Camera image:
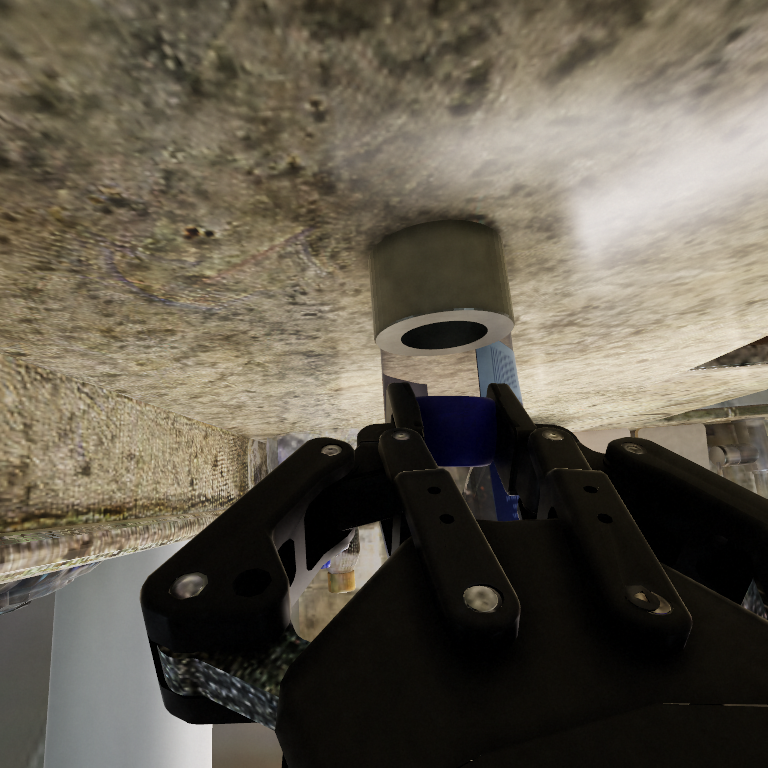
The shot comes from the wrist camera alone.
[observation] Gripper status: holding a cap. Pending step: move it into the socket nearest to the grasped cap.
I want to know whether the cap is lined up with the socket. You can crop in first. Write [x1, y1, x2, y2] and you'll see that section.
[330, 270, 550, 490]
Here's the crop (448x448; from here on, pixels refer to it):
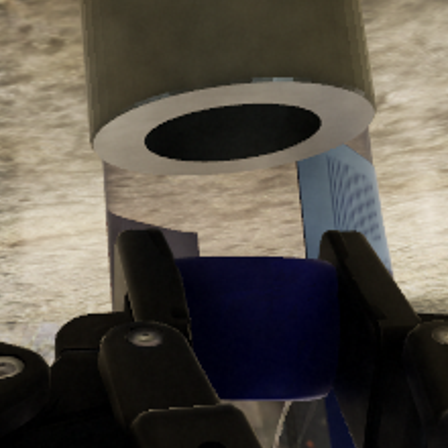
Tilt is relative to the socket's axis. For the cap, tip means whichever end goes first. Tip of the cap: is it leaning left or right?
Right.
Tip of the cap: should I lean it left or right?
Left.
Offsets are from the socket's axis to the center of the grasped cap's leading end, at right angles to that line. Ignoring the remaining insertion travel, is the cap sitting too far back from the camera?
No.
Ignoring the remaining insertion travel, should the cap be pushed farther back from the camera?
Yes.
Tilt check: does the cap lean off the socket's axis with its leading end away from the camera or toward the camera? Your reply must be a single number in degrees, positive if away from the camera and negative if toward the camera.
-6
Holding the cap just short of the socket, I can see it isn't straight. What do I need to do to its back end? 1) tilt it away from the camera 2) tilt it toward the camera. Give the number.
2
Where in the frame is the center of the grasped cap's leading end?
[245, 261]
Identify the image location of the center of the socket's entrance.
[231, 135]
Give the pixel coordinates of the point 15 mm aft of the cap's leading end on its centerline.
[243, 350]
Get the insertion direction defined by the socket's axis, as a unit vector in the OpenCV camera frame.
[-0.08, -0.97, 0.22]
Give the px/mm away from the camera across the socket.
1.7
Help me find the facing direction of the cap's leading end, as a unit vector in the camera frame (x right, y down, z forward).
[0.03, -0.99, 0.10]
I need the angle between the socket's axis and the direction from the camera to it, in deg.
72 deg
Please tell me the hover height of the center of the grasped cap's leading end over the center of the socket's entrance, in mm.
25 mm
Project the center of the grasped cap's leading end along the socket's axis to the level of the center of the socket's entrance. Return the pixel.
[229, 122]
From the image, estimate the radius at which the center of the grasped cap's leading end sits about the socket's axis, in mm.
7 mm
